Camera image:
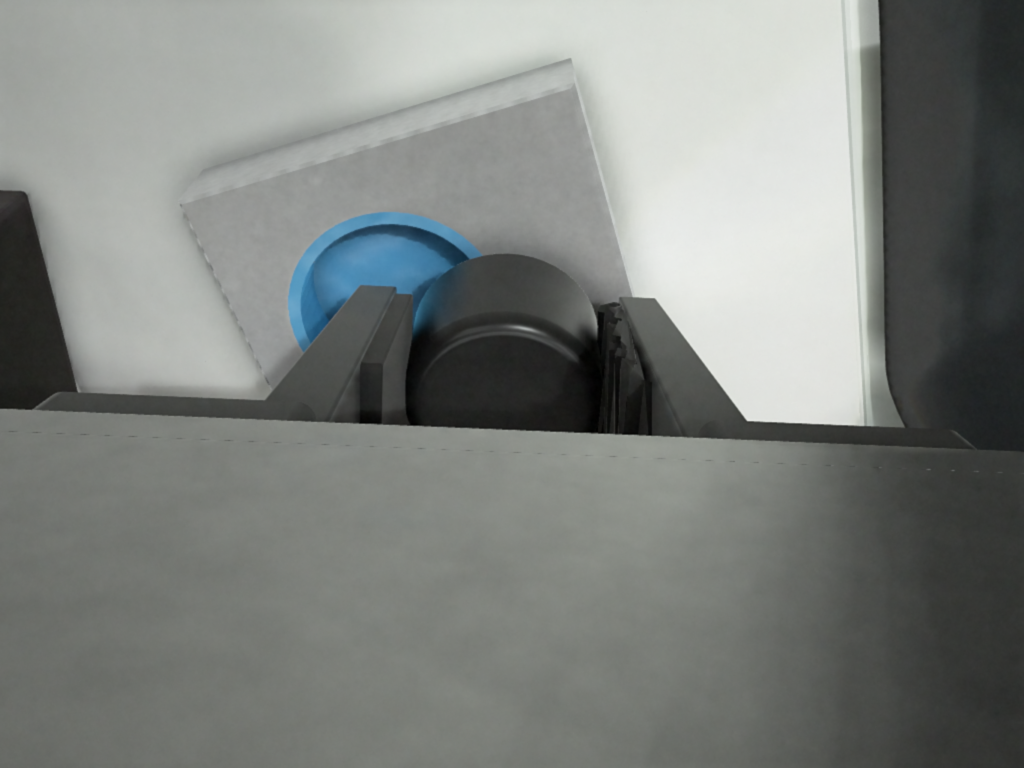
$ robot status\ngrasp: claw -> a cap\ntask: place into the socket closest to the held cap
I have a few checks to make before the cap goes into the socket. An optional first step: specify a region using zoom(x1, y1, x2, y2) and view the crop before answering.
zoom(160, 0, 780, 620)
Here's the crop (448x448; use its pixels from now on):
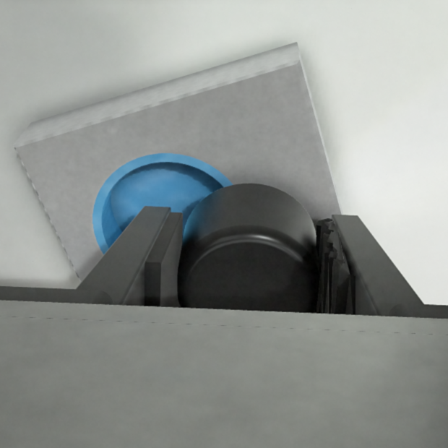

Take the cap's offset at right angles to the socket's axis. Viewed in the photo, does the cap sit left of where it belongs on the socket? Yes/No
No

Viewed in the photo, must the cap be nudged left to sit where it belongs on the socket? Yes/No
Yes

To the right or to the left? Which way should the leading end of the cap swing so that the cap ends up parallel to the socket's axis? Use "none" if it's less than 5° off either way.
none

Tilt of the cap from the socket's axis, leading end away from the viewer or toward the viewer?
toward

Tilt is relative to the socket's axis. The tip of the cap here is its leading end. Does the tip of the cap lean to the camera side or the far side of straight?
It leans to the camera side, by 3.3°.
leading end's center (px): (249, 241)
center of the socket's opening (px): (170, 226)
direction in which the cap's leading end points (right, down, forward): [0.01, -0.56, 0.83]
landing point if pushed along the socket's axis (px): (250, 228)
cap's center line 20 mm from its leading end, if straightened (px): (248, 282)
